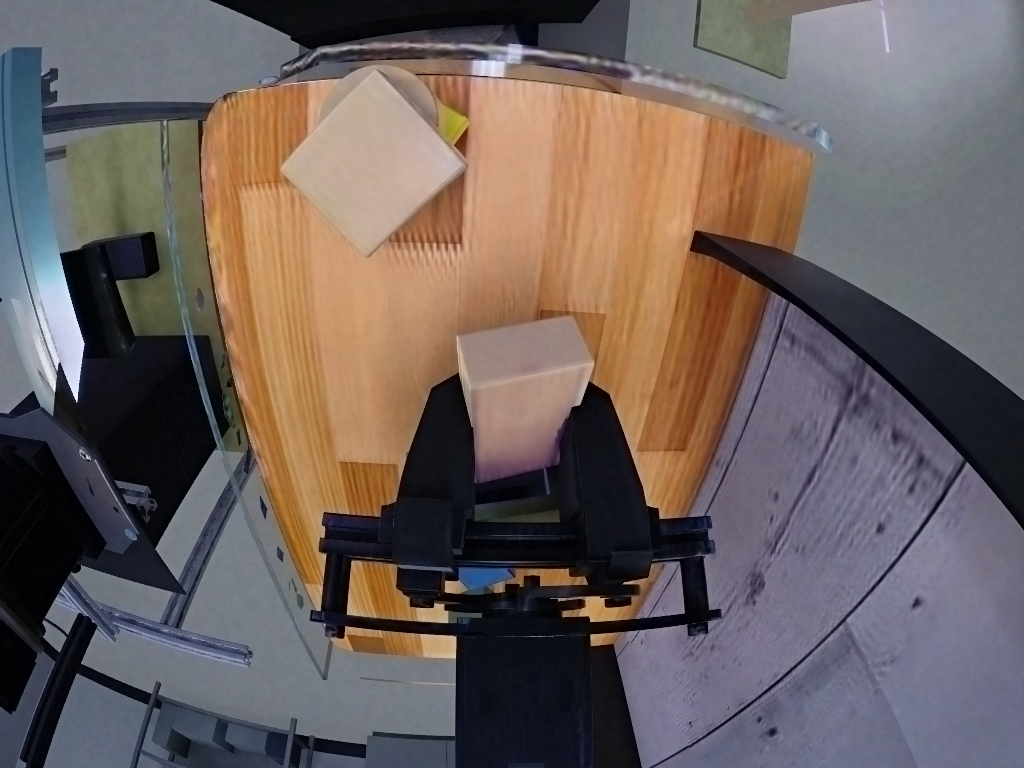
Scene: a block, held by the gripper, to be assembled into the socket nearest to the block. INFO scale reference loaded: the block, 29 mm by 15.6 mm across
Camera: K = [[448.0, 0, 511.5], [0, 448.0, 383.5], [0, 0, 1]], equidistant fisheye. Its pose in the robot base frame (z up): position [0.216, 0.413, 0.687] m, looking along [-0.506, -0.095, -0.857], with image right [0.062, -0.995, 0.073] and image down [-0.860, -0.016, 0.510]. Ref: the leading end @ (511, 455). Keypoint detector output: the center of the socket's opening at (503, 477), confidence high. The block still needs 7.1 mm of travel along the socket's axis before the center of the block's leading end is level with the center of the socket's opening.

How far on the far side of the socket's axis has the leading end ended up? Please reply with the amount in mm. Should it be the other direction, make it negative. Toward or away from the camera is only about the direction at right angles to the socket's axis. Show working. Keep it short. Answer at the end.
Leading end at (511, 455), socket at (503, 477)
Gap along the axis ≈ 7.1 mm
Pushed straight in, it lands at (513, 462)
Its miss has a component of 11.9 px away from the camera
Scale that way ≈ 2.62 px/mm
Offset = 11.9 / 2.62 = 4.5 mm
=> +4.5
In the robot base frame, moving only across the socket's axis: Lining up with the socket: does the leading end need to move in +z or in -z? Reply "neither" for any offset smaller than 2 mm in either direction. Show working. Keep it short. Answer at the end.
Move right ≈ -4.8 mm, along [0.25, -0.96, -0.10]
Move away from the camera ≈ -4.5 mm, along [0.41, 0.20, -0.89]
z: -4.8 × -0.1 + -4.5 × -0.89 = 4.5 mm
=> +z
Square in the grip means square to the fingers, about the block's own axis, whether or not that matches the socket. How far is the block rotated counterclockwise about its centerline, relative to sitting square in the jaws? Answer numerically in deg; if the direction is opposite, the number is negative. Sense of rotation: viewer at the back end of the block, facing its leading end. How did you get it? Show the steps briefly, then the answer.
Across its leading end, its midline runs from (470, 464) to (552, 445)
Square in the fingers, that would run from (469, 454) to (554, 455)
So it's rolled about 15° counterclockwise
=> +15
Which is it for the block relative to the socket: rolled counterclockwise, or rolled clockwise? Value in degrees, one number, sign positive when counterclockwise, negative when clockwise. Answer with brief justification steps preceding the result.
Across its leading end, its midline runs from (470, 464) to (552, 445)
Matched to the socket, that would run from (469, 459) to (553, 450)
So it's rolled about 8° counterclockwise
=> +8
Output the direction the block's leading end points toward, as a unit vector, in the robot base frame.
[-0.89, -0.04, -0.45]
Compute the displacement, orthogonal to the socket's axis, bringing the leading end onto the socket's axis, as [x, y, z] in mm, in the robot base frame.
[-3.1, 3.7, 4.5]
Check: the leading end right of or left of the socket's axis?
right
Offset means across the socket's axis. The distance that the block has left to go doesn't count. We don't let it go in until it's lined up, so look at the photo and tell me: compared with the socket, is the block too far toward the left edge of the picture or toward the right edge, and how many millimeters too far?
Toward the right edge, 4.8 mm
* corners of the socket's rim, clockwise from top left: (459, 461), (542, 449), (550, 494), (462, 506)
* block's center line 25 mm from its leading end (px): (515, 420)
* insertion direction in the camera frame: [0.09, 0.53, 0.84]
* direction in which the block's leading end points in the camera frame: [-0.05, 0.54, 0.84]
